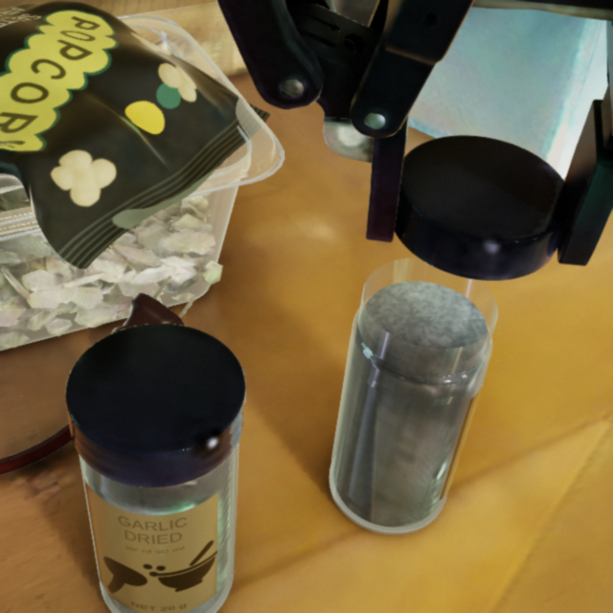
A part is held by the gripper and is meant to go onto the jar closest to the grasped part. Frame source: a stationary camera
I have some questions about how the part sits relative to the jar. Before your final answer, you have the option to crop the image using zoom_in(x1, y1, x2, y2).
zoom_in(323, 130, 613, 420)
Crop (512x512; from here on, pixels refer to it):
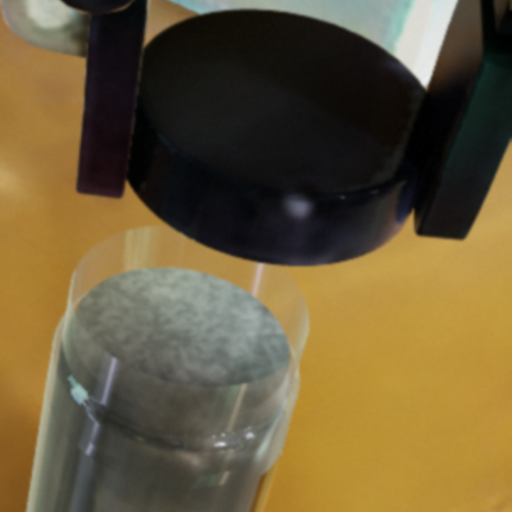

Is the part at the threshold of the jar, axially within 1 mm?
no
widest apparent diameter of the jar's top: 219 px
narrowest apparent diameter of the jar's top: 145 px

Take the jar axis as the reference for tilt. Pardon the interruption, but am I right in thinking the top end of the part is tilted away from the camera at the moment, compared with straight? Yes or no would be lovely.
No

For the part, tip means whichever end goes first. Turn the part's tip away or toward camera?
toward

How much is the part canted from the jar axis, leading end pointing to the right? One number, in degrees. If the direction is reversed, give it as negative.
-1.0
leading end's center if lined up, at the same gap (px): (223, 155)
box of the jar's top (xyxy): [72, 267, 289, 418]
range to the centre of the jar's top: 25.7 cm
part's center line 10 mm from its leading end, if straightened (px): (280, 109)
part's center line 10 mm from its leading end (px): (280, 111)

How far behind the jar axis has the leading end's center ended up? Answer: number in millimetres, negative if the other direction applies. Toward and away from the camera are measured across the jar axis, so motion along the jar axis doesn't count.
0.0
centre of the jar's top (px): (180, 338)
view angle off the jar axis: 48.2°
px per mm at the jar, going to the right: 6.0
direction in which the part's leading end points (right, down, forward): [-0.08, 0.70, 0.71]
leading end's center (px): (265, 164)
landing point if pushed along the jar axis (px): (218, 348)
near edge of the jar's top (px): (161, 414)
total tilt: 2.8°
